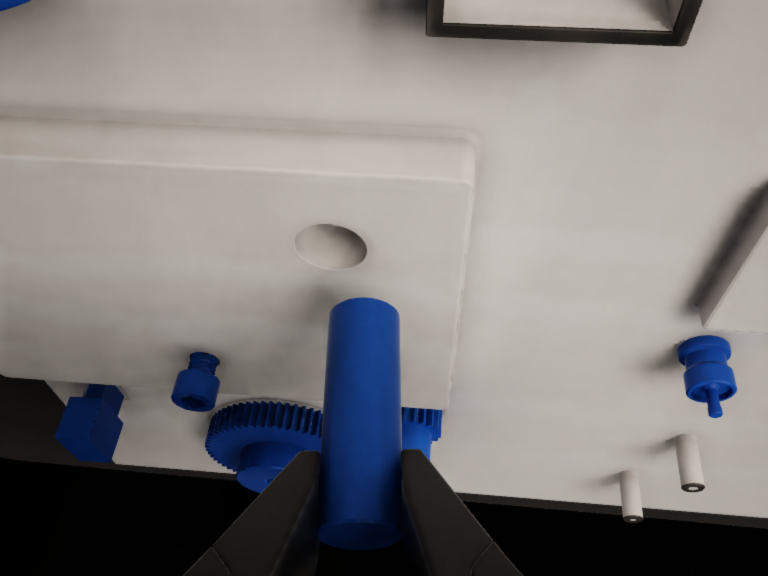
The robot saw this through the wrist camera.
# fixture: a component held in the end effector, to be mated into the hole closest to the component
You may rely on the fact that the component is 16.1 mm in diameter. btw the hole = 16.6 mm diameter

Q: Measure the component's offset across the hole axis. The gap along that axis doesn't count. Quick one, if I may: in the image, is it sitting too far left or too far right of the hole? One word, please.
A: right
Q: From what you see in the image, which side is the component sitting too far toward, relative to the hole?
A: The right
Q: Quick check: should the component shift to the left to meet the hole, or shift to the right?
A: It should shift to the left.
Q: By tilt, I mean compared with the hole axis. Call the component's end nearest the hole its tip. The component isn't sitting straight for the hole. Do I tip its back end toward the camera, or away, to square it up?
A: Away
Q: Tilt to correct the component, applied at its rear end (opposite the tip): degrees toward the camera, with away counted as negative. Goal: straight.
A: -3.1°
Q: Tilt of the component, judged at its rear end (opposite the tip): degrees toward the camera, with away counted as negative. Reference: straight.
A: 3.1°
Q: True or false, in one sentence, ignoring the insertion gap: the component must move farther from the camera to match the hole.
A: False, it must not move farther from the camera.
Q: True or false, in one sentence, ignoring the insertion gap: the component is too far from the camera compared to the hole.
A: True, it is too far from the camera.
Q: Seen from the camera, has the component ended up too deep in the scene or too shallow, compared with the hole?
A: Too deep
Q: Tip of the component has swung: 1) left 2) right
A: 1
